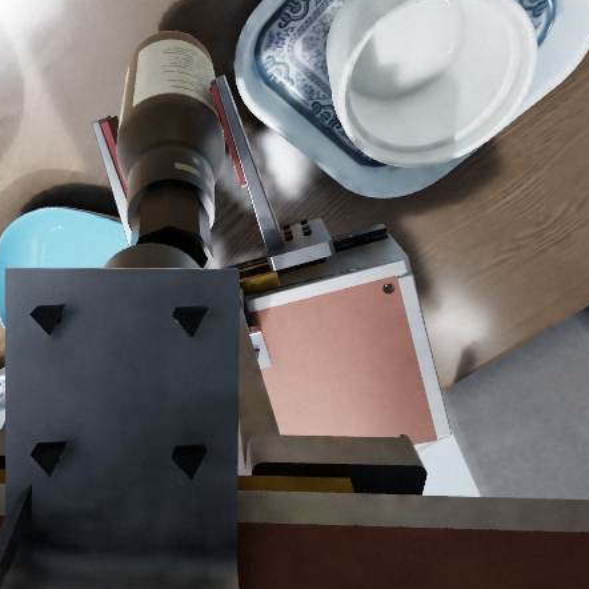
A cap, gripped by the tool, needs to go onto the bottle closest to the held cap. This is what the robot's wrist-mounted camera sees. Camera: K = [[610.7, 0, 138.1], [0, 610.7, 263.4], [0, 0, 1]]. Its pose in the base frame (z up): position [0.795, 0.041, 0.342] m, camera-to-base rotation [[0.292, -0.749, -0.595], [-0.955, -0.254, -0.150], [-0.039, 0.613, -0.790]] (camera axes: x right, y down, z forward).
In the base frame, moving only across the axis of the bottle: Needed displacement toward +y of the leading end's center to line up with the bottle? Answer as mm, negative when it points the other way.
-6
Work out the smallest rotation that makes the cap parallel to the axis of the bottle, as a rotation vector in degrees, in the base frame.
[3, -7, 0]
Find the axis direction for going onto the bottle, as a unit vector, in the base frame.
[0.00, 0.00, -1.00]
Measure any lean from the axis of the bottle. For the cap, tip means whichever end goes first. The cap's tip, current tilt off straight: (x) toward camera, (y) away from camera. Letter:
y
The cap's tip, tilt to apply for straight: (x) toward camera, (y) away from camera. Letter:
x
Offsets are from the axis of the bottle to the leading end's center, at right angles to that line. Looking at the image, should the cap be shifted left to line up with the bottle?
No
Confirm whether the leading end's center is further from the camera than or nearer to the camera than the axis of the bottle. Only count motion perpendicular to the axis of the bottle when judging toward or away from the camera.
nearer
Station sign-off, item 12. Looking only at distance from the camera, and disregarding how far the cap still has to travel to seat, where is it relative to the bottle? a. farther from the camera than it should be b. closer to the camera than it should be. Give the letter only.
b
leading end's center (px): (151, 291)
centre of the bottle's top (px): (170, 260)
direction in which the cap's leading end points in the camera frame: [0.05, -0.50, 0.87]
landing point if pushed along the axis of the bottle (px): (152, 253)
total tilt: 8 degrees
